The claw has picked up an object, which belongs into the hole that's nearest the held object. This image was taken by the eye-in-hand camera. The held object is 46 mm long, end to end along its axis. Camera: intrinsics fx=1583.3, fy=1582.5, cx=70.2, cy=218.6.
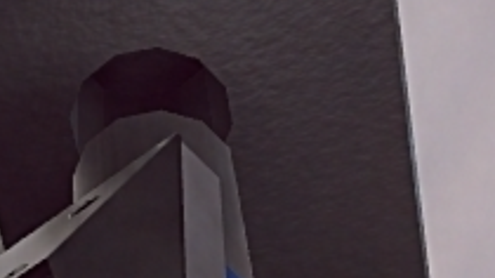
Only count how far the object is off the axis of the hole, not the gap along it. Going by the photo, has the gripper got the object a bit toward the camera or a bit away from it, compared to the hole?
A bit away from the camera, 0.9 mm.
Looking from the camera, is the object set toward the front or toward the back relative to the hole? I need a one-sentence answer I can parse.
It is set toward the back.
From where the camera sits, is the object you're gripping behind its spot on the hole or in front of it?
Behind
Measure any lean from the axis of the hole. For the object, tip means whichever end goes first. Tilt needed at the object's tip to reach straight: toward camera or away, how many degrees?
Away, 3°
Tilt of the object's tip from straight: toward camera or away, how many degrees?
Toward, 3°
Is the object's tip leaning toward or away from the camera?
It's leaning toward the camera.
